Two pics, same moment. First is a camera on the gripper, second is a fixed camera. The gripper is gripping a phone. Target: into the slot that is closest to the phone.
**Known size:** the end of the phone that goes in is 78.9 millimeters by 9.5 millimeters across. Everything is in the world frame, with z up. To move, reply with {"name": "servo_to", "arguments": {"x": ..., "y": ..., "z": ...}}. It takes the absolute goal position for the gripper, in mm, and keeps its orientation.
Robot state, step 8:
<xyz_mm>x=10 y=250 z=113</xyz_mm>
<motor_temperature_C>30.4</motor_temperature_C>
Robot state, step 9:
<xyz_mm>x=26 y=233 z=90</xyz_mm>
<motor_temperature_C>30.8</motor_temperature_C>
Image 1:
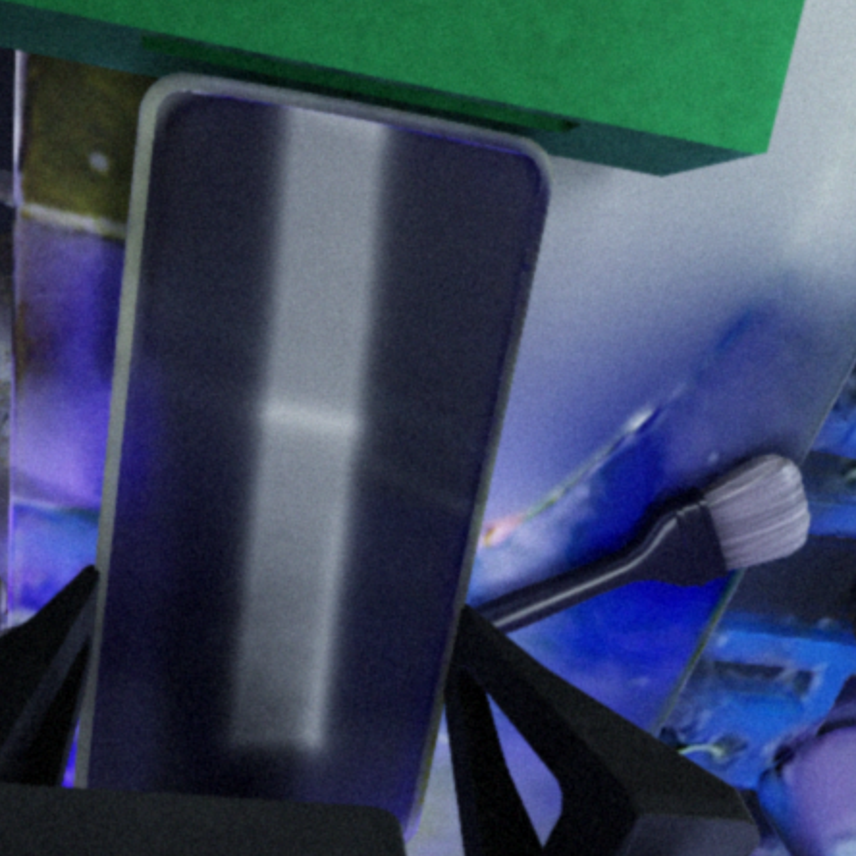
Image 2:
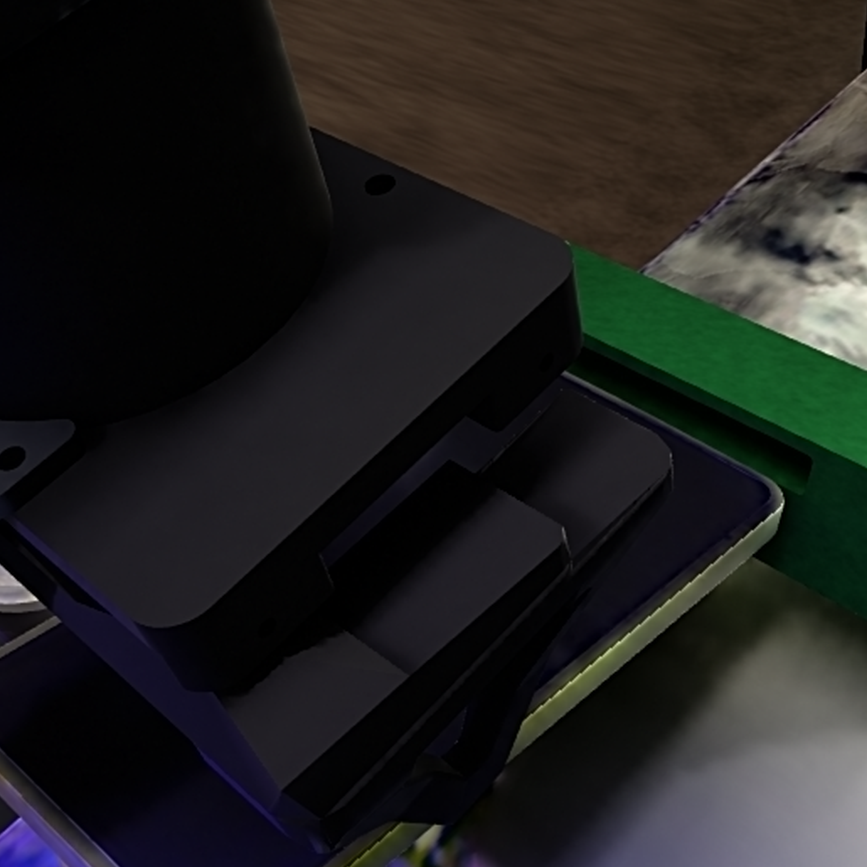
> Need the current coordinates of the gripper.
x=26 y=233 z=90
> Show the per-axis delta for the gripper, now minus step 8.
x=16 y=-17 z=-23
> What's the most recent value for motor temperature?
30.8 C
